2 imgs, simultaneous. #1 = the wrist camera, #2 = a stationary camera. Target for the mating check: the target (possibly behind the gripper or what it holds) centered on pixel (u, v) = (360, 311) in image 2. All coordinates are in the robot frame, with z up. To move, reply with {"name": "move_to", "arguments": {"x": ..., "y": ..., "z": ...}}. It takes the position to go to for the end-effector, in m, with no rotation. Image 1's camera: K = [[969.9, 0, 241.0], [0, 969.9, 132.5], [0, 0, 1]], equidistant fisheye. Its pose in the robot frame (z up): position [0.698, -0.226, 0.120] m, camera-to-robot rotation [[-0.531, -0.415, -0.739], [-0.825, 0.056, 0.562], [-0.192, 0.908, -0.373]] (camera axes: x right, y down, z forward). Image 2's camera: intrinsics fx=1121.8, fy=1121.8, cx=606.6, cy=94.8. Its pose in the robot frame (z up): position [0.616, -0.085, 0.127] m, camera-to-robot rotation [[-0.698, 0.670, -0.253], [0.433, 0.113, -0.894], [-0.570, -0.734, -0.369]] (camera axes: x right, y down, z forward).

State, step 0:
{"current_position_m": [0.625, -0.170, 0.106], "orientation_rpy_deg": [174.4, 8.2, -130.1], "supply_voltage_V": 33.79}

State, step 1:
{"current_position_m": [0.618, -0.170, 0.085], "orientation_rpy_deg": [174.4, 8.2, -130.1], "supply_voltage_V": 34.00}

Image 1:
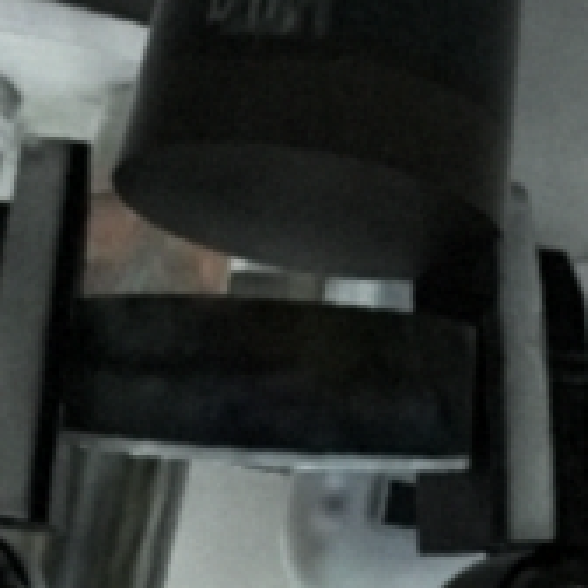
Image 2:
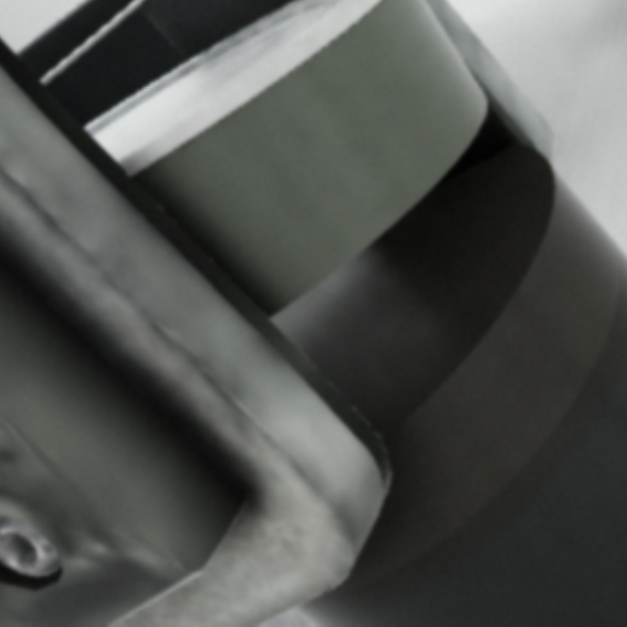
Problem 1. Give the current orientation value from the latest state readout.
[174.4, 8.2, -130.1]
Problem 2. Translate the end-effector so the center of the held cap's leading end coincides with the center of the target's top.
{"name": "move_to", "arguments": {"x": 0.617, "y": -0.172, "z": 0.074}}
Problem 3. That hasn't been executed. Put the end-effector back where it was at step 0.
{"name": "move_to", "arguments": {"x": 0.625, "y": -0.170, "z": 0.106}}
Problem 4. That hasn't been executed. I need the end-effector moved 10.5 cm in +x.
{"name": "move_to", "arguments": {"x": 0.723, "y": -0.170, "z": 0.085}}
